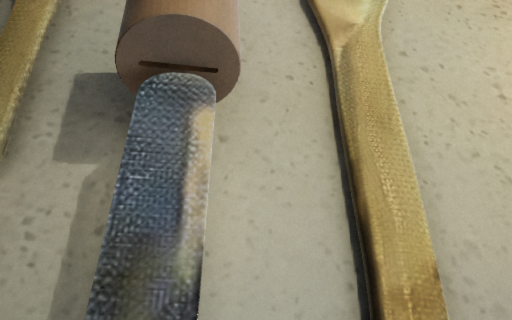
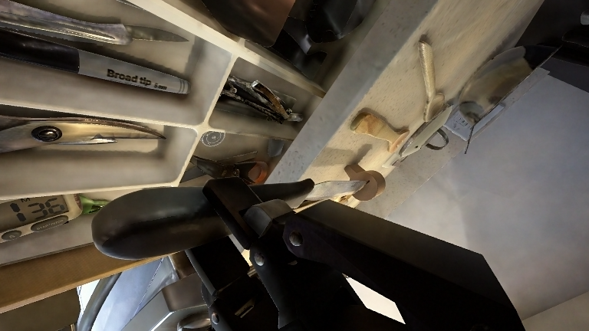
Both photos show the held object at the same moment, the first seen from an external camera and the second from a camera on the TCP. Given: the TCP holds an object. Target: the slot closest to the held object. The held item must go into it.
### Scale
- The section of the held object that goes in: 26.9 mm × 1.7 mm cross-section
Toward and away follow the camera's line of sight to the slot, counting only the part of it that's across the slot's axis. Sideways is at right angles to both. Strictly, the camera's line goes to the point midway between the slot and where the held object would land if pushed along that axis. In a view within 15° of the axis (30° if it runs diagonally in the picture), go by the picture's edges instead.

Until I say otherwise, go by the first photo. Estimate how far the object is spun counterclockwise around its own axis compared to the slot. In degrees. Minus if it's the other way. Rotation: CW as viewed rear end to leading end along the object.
6
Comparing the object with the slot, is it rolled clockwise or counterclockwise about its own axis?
counterclockwise
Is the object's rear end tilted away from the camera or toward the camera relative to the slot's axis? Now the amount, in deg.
3 degrees away
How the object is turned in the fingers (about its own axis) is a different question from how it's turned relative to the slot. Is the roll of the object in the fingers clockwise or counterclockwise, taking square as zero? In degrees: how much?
3 degrees clockwise
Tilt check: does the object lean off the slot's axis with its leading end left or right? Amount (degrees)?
1 degree right
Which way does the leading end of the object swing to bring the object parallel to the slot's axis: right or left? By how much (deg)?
1 degree left
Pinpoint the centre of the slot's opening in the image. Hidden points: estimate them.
(178, 67)
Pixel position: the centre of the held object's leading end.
(178, 73)
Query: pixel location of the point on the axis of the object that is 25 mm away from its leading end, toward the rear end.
(172, 127)
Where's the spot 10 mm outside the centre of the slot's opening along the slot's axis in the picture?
(177, 86)
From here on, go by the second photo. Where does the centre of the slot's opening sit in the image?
(362, 186)
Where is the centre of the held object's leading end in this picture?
(361, 186)
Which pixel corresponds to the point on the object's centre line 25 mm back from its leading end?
(355, 188)
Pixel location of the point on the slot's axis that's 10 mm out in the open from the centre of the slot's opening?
(360, 187)
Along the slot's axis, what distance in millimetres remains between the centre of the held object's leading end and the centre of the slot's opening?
3 mm
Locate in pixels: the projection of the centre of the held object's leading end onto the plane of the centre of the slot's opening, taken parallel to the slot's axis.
(362, 186)
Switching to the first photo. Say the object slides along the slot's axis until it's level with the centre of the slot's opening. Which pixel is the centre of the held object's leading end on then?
(179, 67)
